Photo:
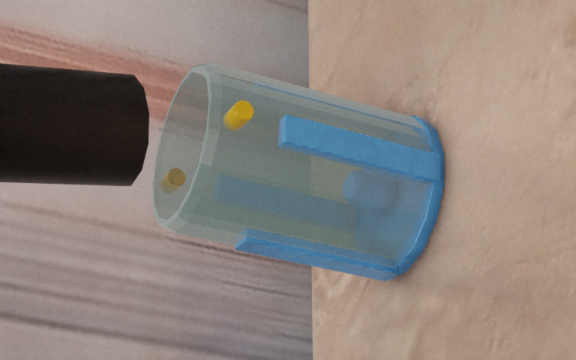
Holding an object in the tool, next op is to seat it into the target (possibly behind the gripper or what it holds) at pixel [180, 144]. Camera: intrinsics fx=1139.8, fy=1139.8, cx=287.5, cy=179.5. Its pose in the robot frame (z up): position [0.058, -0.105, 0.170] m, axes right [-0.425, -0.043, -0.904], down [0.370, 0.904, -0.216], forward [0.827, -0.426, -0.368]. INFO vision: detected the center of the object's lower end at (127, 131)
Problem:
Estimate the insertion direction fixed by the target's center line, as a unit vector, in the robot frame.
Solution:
[0.00, 0.00, -1.00]

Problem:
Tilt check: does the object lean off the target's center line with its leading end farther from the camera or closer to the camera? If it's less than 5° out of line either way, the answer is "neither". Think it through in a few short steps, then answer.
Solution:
If it were straight, the object would be seen about 77° from end-on
It's seen about 68° from end-on
Its tail end leans 77 - 68 = 9° closer to the camera, so its leading end points farther from the camera
So: farther

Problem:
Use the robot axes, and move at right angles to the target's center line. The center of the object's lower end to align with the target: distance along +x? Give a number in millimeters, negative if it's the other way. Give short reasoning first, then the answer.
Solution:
Move down in the image ≈ 0.3 mm, along [0.47, 0.88, 0.00]
Move farther from the camera ≈ 3.6 mm, along [0.88, -0.47, 0.00]
x: 0.3 × 0.47 + 3.6 × 0.88 = 3.3 mm
So: 3.3

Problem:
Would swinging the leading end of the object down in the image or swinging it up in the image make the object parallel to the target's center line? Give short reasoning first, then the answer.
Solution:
Leading end at (127, 131)
30 mm back along its center line: (26, 125)
If it were straight, that would be at (25, 106)
The difference has a component of 18.1 px down in the image
At about 3.59 px/mm, that's 18.1 / 3.59 = 5.0 mm
Its tail end leans asin(5.0 / 30) = 10° that way, so its leading end points up in the image
So: down

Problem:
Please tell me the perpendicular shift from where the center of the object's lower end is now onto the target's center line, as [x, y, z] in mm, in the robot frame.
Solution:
[3.3, -1.4, 0.0]

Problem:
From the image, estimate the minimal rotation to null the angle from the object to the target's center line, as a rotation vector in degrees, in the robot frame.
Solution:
[13, 3, 0]

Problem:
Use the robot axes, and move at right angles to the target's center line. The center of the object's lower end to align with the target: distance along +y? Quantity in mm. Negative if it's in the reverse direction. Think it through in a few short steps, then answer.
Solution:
Move down in the image ≈ 0.3 mm, along [0.47, 0.88, 0.00]
Move farther from the camera ≈ 3.6 mm, along [0.88, -0.47, 0.00]
y: 0.3 × 0.88 + 3.6 × -0.47 = -1.4 mm
So: -1.4

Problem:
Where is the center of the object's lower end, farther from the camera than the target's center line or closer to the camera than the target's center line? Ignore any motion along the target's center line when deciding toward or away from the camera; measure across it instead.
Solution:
closer

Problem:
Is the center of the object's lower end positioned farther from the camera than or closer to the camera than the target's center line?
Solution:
closer

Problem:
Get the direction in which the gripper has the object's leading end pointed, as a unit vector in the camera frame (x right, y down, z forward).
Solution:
[0.87, 0.03, 0.50]

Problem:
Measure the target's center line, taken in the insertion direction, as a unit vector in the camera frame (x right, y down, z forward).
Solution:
[0.90, 0.22, 0.37]

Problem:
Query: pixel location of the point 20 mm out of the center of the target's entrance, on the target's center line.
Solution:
(115, 129)

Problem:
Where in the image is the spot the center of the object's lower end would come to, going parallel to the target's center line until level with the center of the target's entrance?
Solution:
(183, 144)
